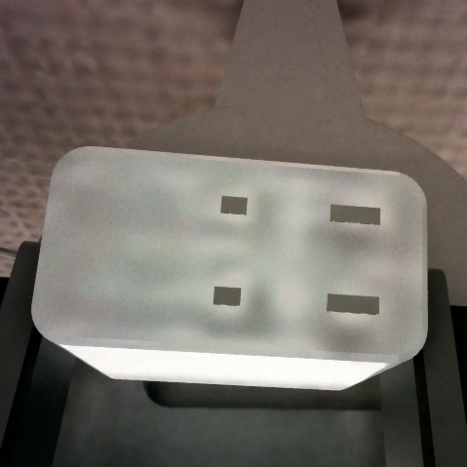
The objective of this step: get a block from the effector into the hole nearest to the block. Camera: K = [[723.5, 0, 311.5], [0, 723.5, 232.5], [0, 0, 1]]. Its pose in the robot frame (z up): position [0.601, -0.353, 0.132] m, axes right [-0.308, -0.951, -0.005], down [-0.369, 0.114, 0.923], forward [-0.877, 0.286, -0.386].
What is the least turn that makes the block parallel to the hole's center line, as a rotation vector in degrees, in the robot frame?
[3, 6, 0]
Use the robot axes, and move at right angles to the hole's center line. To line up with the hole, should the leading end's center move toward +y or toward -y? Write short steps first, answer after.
Move to the right ≈ 11.5 mm, along [-0.41, -0.89, 0.17]
Move away from the viewer ≈ 1.4 mm, along [-0.07, -0.15, -0.99]
y: 11.5 × -0.89 + 1.4 × -0.15 = -10.4 mm
=> -y
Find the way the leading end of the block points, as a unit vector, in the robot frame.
[-0.90, 0.42, -0.11]
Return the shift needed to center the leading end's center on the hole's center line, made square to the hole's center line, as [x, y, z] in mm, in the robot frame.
[-4.9, -10.5, 0.5]
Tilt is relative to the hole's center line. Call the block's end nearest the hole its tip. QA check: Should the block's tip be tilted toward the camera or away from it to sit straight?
The tip should be tilted 6° toward the camera.
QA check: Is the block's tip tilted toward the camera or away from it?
The tip is tilted 6° away from the camera.
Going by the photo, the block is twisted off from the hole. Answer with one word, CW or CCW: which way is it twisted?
CW
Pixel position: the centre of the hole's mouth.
(288, 327)
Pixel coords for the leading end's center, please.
(233, 315)
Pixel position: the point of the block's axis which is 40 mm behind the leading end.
(238, 267)
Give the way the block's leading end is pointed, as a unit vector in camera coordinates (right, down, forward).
[-0.12, 0.28, 0.95]
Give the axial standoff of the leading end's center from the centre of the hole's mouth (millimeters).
5.8 mm
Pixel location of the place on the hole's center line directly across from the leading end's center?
(291, 320)
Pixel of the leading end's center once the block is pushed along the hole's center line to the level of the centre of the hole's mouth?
(233, 323)
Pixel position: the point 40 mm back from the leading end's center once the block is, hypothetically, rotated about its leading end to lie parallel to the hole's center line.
(239, 240)
